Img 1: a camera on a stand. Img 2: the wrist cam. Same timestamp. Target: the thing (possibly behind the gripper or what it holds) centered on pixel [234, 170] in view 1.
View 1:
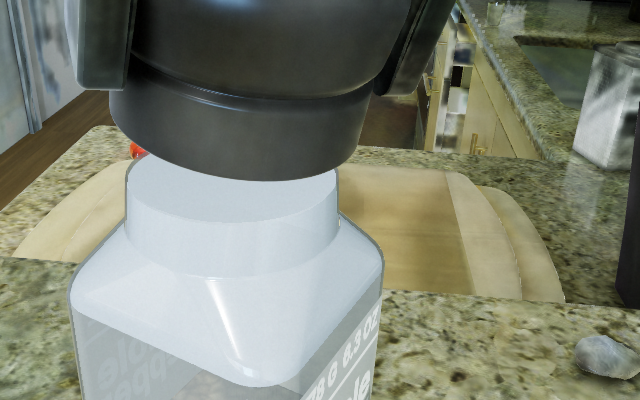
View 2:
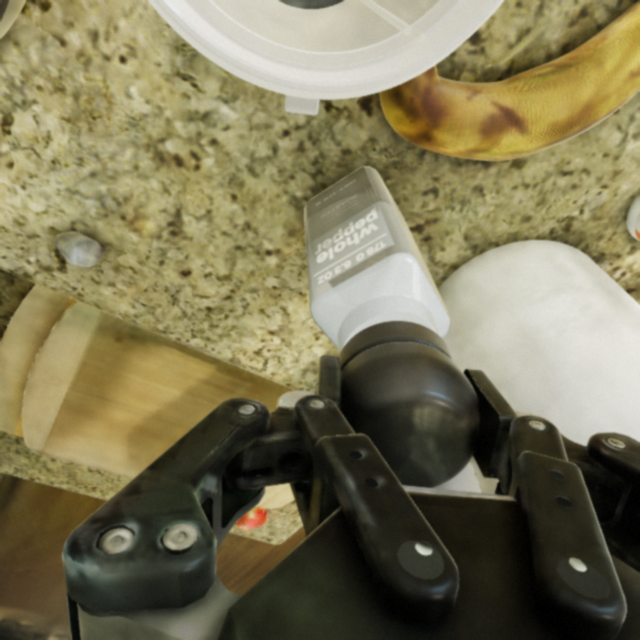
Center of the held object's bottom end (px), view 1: [237, 117]
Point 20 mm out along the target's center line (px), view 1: [232, 72]
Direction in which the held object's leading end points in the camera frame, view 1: [-0.19, 0.83, 0.53]
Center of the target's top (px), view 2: [390, 352]
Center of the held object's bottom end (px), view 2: [393, 371]
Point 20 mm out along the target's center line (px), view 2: [400, 387]
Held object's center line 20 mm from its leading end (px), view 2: [399, 403]
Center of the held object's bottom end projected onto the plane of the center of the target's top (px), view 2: [388, 352]
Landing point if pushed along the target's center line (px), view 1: [238, 169]
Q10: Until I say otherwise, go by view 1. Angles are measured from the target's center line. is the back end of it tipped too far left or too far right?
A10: right
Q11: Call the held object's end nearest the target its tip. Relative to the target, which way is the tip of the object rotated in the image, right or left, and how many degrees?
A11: Left, 8 degrees
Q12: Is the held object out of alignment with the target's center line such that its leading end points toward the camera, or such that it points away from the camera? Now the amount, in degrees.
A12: Away, 6°
